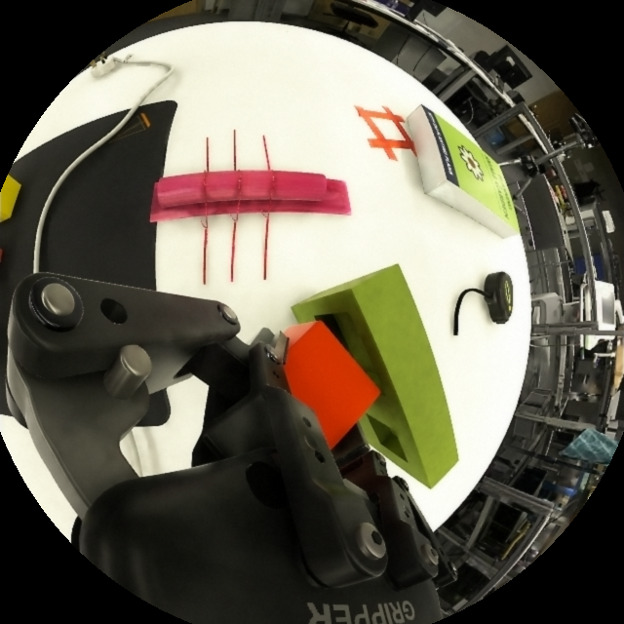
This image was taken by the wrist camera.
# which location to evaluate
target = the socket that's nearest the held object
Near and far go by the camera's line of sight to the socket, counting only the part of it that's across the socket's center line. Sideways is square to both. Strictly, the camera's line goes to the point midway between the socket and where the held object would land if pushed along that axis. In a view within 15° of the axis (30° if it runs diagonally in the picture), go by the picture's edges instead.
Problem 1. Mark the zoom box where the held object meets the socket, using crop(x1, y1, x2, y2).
crop(260, 260, 450, 450)
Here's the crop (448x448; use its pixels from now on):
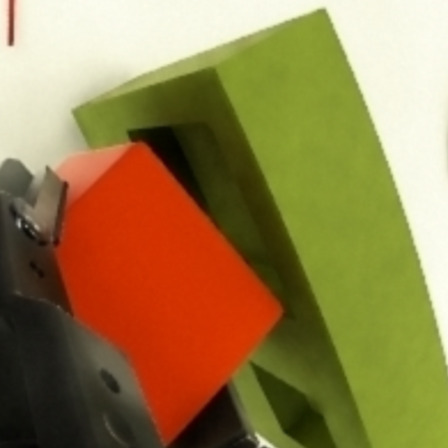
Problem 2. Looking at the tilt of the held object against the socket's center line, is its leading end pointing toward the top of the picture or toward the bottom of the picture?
Up
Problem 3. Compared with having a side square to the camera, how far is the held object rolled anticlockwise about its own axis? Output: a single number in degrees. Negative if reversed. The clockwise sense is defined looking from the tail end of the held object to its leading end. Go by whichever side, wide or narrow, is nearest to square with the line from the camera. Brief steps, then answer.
Across its leading end, its midline runs from (101, 145) to (229, 292)
Square to the camera, that would run from (94, 153) to (245, 294)
So it's rolled about 21° clockwise
Answer: -21
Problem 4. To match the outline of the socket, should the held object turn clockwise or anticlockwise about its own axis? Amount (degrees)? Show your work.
Across its leading end, its midline runs from (101, 145) to (229, 292)
Matched to the socket, that would run from (102, 145) to (228, 291)
So it's rolled about 1° anticlockwise
Answer: 1° clockwise
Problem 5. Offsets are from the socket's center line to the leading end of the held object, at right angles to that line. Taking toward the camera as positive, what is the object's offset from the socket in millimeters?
5.5 mm
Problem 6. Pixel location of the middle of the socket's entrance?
(202, 216)
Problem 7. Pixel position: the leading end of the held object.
(169, 224)
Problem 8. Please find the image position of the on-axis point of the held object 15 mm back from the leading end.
(125, 269)
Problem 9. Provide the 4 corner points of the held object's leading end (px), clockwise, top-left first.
(72, 151), (143, 137), (289, 311), (185, 277)
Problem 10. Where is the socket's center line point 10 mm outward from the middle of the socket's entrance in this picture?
(170, 237)
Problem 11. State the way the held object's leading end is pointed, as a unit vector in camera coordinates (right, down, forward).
[0.69, -0.65, 0.33]
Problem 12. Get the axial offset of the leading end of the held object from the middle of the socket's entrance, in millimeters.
10.0
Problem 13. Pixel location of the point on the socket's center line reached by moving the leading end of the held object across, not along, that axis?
(170, 237)
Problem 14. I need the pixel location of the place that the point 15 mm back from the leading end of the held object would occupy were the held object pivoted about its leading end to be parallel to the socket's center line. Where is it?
(116, 256)
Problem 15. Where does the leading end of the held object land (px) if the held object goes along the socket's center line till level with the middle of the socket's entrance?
(203, 202)
